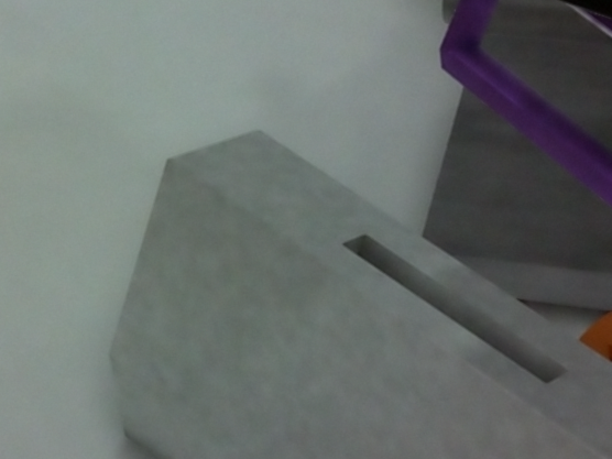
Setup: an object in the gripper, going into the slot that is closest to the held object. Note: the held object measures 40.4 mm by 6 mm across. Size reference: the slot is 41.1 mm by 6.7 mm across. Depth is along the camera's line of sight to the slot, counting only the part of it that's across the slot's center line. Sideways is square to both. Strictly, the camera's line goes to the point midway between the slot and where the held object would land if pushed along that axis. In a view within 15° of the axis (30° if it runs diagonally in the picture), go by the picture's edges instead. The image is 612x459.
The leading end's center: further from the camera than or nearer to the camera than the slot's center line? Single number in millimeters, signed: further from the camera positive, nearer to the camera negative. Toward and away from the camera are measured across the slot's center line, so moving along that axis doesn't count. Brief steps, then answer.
Leading end at (534, 136), slot at (452, 306)
Gap along the axis ≈ 35.1 mm
Pushed straight in, it lands at (455, 328)
Its miss has a component of 19.7 px nearer to the camera
Scale that way ≈ 3.2 px/mm
Offset = 19.7 / 3.2 = 6.2 mm
Answer: -6.2

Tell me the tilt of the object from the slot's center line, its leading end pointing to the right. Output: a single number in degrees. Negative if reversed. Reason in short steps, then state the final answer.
Leading end at (534, 136)
20 mm back along its center line: (587, 17)
If it were straight, that would be at (583, 15)
The difference has a component of 4.5 px to the right
At about 7.25 px/mm, that's 4.5 / 7.25 = 0.6 mm
Its tail end leans asin(0.6 / 20) = 2° that way, so its leading end points to the left
Answer: -2

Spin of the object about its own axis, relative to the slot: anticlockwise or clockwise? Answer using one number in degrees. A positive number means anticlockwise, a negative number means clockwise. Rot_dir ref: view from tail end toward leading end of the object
-12

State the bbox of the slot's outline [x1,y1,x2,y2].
[340, 234, 569, 384]

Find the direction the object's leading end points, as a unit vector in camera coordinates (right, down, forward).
[-0.25, 0.81, 0.53]
